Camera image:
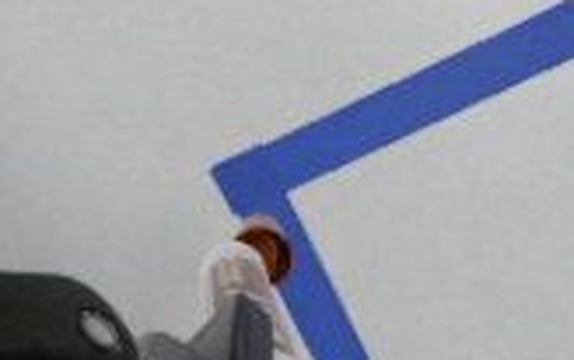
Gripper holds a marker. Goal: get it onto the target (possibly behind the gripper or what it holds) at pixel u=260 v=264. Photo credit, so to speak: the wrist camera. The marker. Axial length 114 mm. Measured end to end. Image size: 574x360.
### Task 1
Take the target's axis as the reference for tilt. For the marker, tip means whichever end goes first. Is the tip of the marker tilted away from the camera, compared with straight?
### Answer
Yes

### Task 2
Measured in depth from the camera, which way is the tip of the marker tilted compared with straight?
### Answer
Away from the camera

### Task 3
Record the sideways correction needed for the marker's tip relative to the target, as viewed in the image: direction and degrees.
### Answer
Right, 4.7°

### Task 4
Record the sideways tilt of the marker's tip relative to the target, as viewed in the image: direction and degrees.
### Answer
Left, 4.7°

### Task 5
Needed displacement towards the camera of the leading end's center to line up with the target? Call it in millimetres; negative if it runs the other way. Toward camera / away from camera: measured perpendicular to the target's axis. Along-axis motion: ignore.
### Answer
0.6
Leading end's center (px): (232, 272)
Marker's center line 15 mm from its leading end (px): (235, 287)
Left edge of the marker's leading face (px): (199, 272)
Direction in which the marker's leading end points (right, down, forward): [-0.04, -0.14, 0.99]

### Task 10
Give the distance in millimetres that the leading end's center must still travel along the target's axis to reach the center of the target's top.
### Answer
Hard to tell at this size: about 0 to 12 mm. A closer look would settle it.
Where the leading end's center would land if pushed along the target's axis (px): (232, 265)
